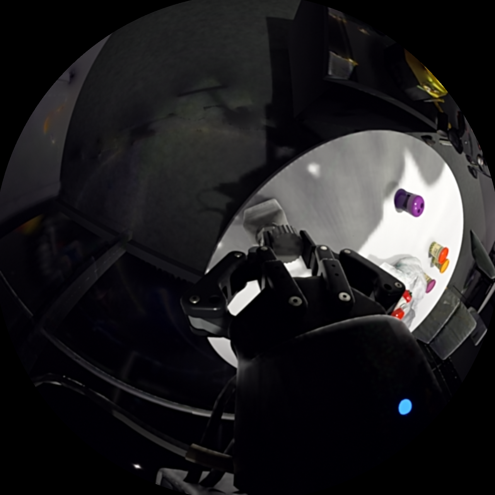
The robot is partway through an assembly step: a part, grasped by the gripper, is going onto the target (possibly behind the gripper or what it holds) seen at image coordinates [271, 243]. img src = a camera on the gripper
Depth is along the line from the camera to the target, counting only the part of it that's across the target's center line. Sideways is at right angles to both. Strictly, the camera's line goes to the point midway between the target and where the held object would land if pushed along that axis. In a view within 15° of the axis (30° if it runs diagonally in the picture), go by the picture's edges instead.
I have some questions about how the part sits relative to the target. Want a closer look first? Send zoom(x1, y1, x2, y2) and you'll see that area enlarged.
zoom(220, 200, 320, 300)
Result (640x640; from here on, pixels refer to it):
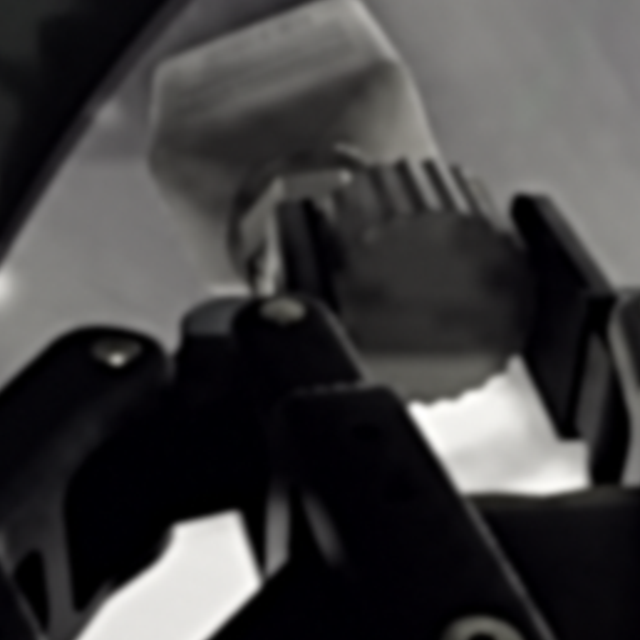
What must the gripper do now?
Move the part 13.3 mm left and 4.4 mm to the far side. Then slide it straight on.
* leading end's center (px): (407, 256)
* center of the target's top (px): (327, 281)
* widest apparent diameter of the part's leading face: 213 px
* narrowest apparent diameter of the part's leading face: 188 px
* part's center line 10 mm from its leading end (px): (419, 285)
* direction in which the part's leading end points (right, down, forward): [0.01, -0.47, 0.88]
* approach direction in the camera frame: [0.01, -0.46, 0.89]
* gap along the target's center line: 8.9 mm
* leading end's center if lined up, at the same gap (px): (334, 306)
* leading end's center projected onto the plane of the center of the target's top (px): (397, 232)
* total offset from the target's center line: 14.0 mm
